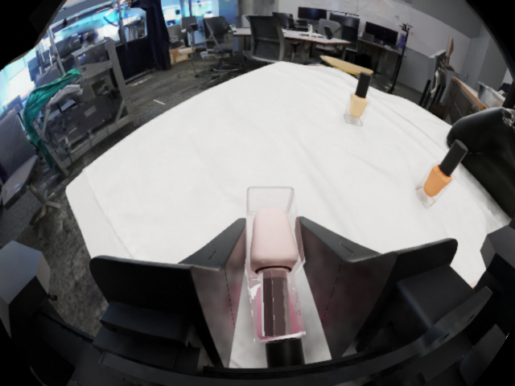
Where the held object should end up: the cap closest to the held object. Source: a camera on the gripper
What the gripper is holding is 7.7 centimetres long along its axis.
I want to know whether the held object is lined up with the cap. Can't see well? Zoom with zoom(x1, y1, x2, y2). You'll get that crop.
zoom(230, 240, 340, 350)
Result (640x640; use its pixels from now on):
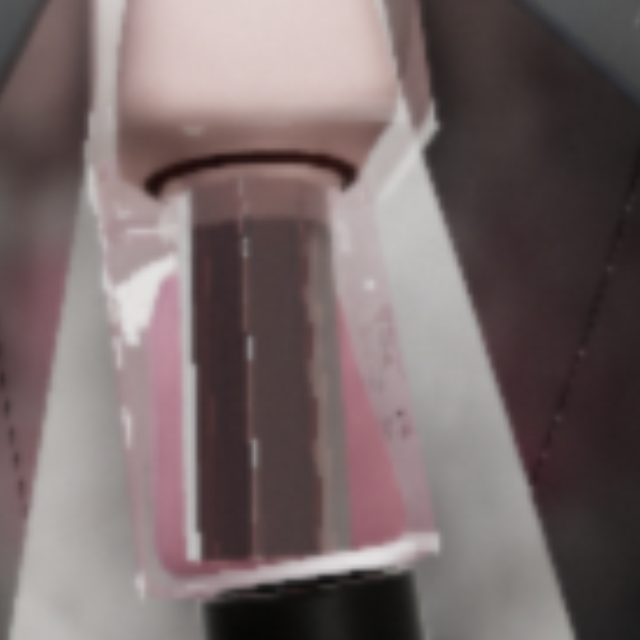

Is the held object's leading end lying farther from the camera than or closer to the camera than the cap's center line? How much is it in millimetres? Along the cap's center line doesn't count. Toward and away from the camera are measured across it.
Can't tell exactly from this view: somewhere between 12.0 mm closer and 13.0 mm farther. I'd look again from closer, or from another side.

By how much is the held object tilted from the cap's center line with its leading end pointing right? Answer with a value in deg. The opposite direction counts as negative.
-5

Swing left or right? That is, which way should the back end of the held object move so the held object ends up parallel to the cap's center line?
left

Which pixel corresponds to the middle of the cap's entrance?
[306, 582]

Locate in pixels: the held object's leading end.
[269, 557]

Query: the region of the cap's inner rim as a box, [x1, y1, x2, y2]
[213, 566, 398, 596]

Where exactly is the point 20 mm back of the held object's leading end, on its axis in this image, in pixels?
[258, 320]

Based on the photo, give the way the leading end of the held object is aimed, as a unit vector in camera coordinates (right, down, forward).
[0.02, 0.77, -0.63]

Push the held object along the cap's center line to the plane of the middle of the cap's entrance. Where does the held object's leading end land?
[273, 587]

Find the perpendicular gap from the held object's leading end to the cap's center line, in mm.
2.5
